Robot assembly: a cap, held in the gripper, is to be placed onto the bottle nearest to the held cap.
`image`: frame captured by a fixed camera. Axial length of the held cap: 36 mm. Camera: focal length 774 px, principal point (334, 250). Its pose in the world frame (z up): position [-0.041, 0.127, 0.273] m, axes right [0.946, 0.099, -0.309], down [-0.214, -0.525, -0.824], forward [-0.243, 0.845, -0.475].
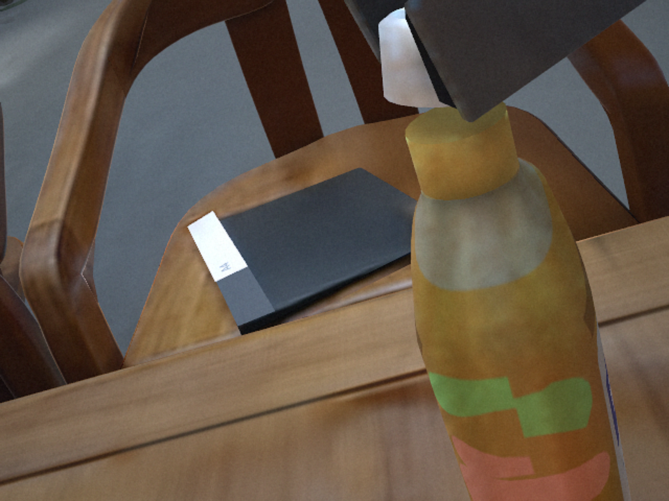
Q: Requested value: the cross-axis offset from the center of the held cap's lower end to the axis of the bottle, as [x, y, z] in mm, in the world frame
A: [0.3, -5.6, 0.0]

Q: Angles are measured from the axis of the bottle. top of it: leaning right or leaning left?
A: right

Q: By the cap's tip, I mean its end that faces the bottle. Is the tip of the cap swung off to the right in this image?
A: No.

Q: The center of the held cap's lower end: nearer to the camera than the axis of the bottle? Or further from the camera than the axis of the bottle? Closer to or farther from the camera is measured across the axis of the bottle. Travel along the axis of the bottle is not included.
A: further

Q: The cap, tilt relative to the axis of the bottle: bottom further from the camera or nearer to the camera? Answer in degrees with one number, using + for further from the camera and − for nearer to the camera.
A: -5.1

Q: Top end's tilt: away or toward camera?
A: away

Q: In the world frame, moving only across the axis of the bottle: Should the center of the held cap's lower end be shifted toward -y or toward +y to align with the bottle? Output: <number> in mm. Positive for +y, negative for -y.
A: -5.6

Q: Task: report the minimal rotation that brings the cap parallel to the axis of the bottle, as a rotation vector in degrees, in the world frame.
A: [6, -11, 0]
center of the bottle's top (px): (454, 119)
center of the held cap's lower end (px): (447, 89)
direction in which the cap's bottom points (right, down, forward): [0.10, 0.90, 0.43]
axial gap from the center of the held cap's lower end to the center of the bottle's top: 5.9 mm
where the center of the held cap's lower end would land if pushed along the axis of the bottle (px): (452, 111)
